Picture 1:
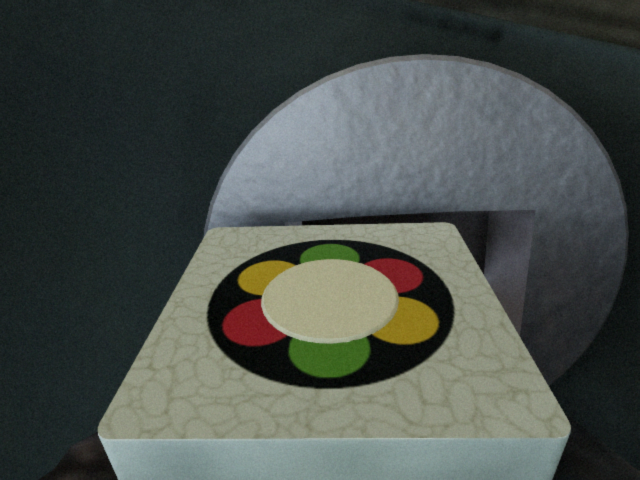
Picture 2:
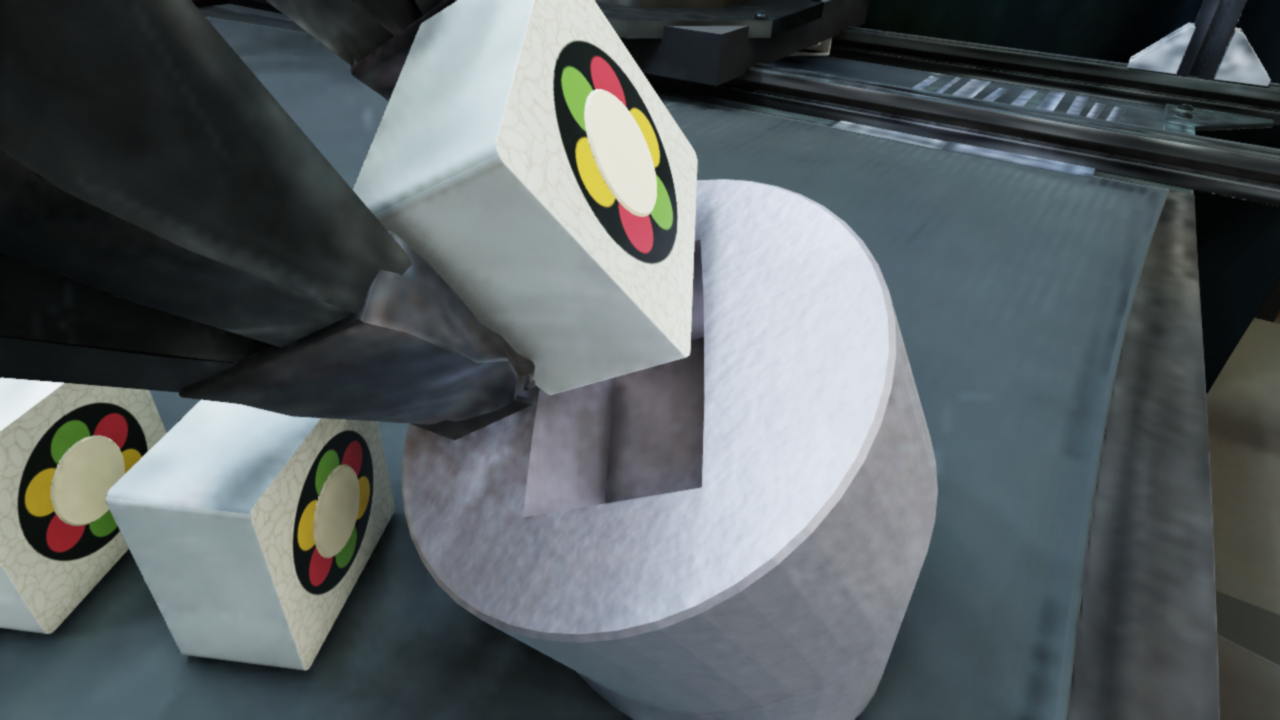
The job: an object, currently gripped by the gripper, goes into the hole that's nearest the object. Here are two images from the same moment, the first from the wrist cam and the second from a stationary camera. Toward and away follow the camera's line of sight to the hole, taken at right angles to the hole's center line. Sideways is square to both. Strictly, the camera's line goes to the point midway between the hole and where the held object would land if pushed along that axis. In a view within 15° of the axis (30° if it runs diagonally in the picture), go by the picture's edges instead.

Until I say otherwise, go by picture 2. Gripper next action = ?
Swing the object's back end 6.4° to the right, pivoting on its leading end. Twist it 2.5° anticlockwise, as seen from its back end. Shift the object 9.4 mm to the left and 9.9 mm toward the viewer. Then guide it straight in.
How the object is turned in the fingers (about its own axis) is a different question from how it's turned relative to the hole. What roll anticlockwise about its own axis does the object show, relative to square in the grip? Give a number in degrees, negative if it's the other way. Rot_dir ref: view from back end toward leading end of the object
-0.7
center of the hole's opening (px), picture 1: (406, 281)
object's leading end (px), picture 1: (331, 281)
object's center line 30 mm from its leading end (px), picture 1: (331, 442)
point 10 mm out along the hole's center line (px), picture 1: (415, 311)
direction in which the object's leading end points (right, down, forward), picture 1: [0.02, -0.48, 0.88]
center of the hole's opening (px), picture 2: (618, 367)
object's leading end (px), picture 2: (629, 270)
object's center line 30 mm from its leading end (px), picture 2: (494, 120)
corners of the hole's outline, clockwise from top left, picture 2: (556, 282), (703, 238), (705, 486), (519, 517)
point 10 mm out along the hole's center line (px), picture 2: (585, 325)
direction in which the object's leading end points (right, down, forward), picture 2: [0.52, 0.51, 0.69]
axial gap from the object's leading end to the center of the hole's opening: 4.9 mm
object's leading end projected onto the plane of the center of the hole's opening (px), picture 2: (643, 291)
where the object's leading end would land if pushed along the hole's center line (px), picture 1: (332, 268)
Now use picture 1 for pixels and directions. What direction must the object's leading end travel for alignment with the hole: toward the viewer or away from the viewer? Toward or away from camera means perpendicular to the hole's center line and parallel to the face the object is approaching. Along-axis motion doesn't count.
away
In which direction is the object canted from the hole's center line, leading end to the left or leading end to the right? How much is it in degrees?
left, 1.2°
